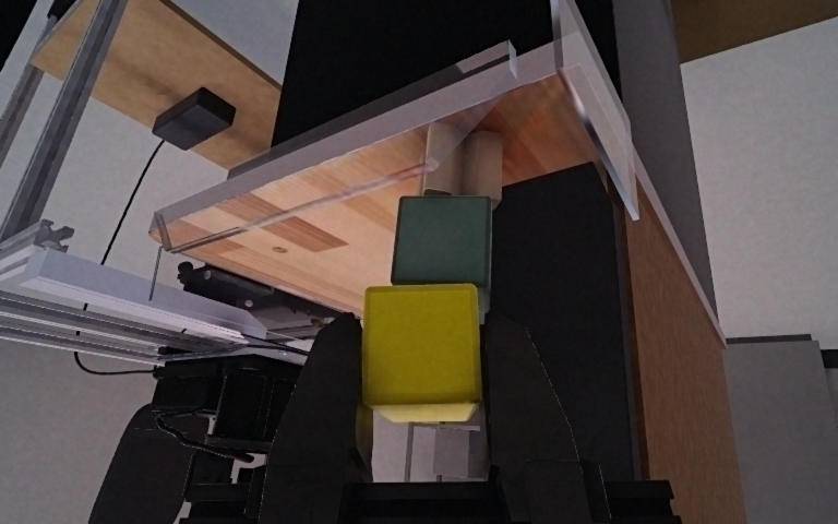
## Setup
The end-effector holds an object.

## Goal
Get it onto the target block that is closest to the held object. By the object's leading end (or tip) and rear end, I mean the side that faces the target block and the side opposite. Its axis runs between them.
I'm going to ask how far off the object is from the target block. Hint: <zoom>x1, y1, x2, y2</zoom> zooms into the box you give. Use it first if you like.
<zoom>320, 250, 550, 480</zoom>
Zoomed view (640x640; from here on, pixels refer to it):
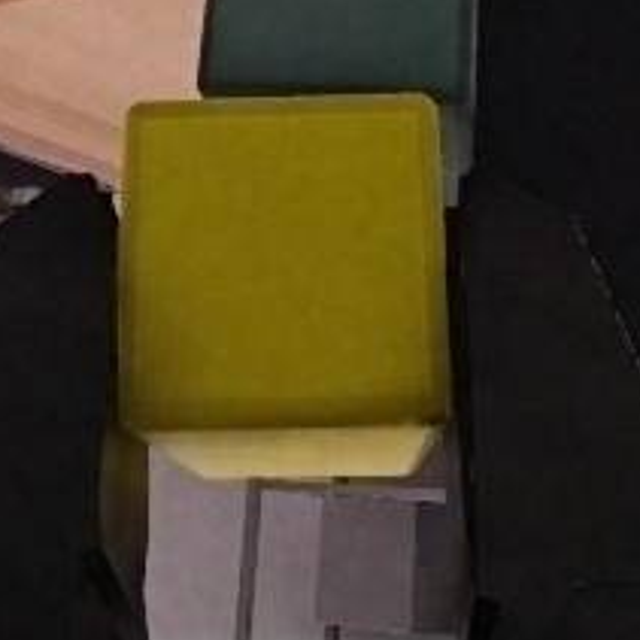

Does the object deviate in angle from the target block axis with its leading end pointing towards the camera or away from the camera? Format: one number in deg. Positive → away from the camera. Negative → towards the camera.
1

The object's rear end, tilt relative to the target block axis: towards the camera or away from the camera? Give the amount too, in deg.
towards, 1 degree

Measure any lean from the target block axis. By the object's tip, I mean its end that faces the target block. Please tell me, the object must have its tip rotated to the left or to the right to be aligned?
To the right.

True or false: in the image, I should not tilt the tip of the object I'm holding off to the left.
True

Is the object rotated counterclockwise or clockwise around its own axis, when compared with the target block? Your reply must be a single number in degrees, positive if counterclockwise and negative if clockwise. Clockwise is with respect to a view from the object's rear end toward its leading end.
-5

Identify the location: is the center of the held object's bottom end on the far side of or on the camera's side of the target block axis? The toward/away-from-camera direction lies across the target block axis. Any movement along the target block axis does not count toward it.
camera's side

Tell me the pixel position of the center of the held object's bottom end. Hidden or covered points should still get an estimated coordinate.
(292, 182)

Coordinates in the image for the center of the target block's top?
(342, 138)

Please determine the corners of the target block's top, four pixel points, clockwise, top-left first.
(190, 93), (471, 101), (473, 178), (238, 169)

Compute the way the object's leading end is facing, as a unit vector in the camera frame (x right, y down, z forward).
[-0.01, -0.92, 0.38]

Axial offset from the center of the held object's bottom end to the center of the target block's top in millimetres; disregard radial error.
6 mm

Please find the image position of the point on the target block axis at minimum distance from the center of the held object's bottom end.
(339, 190)

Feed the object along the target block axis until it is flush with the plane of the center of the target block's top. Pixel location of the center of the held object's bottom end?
(296, 130)
